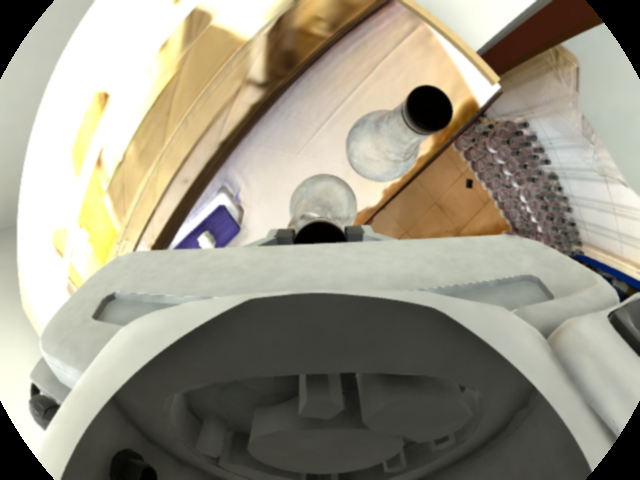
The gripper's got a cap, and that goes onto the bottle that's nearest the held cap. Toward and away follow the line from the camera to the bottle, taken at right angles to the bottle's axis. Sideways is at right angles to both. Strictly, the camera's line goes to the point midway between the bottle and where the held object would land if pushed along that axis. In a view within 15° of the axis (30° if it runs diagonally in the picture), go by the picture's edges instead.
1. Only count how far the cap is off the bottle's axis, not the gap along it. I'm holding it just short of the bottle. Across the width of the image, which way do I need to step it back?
To the left.
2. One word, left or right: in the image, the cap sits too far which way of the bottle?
right
